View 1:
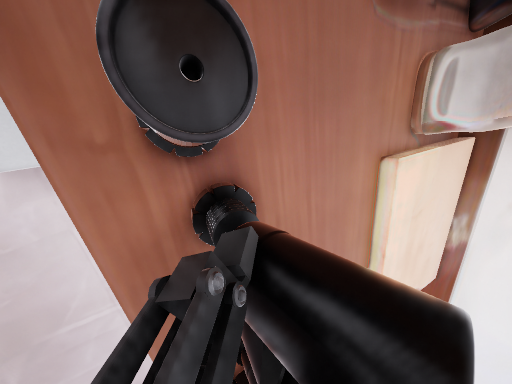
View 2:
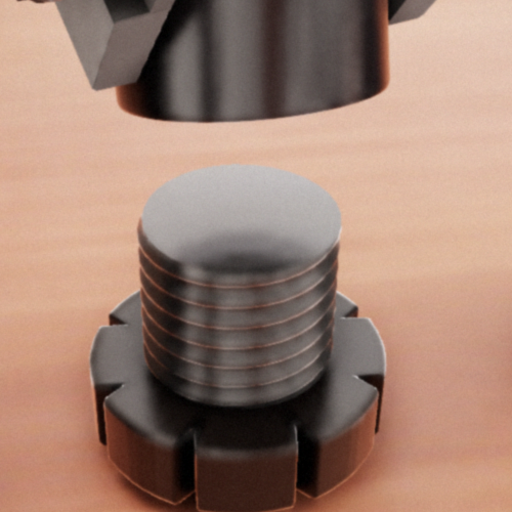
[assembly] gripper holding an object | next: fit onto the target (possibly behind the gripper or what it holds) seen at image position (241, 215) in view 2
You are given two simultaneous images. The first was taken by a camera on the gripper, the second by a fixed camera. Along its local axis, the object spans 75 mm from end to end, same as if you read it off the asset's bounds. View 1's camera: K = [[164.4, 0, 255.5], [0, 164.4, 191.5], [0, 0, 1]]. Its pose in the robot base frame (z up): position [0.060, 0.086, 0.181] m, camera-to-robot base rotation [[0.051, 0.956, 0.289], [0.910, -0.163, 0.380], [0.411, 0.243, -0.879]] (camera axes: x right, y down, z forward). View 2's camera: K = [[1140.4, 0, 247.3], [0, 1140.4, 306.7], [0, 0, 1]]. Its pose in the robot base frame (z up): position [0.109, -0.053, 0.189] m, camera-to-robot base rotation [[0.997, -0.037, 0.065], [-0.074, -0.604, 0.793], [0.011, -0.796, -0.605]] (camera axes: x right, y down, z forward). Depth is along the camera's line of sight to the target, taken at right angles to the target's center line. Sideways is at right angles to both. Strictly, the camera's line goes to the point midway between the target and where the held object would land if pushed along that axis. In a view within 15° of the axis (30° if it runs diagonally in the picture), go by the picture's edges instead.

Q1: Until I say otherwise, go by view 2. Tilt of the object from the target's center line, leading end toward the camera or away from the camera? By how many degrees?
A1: 15 degrees toward
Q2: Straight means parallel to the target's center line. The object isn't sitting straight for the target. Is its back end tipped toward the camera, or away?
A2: Away
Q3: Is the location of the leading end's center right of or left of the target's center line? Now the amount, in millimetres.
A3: 2 mm right
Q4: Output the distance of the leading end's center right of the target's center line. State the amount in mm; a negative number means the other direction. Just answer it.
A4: 2
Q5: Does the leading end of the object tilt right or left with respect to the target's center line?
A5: Right
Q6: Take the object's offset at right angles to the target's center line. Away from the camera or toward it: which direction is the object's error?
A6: Toward the camera.
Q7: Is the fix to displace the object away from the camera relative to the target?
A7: Yes
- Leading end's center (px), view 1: (248, 258)
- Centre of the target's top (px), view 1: (238, 234)
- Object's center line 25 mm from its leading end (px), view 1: (281, 282)
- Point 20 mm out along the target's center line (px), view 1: (249, 250)
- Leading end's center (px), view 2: (253, 92)
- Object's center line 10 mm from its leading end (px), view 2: (248, 28)
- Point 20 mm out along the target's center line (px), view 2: (242, 111)
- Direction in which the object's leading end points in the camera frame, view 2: [0.08, 0.93, 0.37]
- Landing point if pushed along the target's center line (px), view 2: (251, 223)
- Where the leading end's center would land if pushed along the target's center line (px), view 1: (235, 237)
